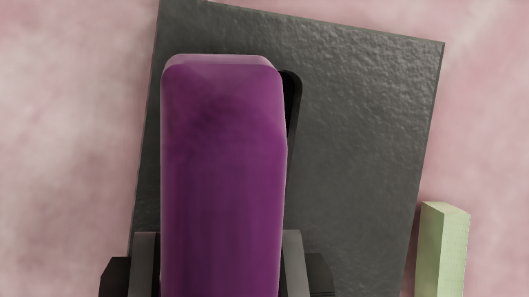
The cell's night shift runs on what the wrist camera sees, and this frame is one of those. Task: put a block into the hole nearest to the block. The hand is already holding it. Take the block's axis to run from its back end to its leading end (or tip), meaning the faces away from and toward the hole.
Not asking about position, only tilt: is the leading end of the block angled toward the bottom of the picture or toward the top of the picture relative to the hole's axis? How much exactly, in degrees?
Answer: Up, 10 deg

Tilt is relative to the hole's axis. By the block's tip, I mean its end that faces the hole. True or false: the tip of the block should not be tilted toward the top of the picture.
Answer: True

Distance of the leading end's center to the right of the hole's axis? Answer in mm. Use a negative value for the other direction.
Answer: -5

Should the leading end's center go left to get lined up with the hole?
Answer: No

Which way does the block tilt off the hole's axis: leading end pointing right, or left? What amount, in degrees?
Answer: Right, 1 deg

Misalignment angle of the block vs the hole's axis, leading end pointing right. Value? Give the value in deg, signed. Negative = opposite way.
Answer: 1

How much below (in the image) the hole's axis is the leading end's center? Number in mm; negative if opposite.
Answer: -4

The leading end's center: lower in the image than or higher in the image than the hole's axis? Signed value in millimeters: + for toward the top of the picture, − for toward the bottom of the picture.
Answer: 4

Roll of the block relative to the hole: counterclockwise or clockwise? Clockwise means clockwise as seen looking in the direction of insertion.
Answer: Counterclockwise

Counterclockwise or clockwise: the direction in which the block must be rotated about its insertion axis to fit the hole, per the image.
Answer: clockwise
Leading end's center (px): (217, 173)
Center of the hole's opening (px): (233, 183)
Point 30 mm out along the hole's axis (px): (243, 207)
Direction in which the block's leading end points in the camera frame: [-0.11, -0.30, 0.95]

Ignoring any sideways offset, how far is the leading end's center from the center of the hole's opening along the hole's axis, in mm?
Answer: Hard to tell from nearly end-on: about 4 to 21 mm. A side view would settle it.
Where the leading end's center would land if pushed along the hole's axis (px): (216, 169)
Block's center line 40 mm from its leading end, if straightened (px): (227, 207)
